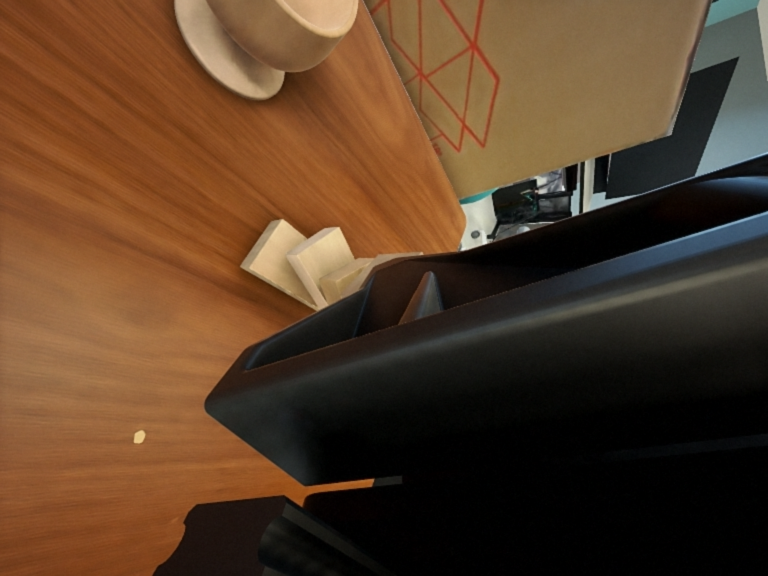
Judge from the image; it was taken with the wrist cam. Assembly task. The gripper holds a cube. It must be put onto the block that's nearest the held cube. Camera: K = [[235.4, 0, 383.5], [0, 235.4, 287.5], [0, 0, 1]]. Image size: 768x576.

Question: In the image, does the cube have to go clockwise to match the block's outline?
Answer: Yes.
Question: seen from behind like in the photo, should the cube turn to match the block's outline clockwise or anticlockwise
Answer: clockwise
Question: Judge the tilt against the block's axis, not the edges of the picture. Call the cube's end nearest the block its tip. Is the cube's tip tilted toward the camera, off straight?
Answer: No.
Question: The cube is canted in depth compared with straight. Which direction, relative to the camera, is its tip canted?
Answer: Away from the camera
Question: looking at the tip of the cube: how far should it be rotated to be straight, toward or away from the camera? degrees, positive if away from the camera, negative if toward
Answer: -7°
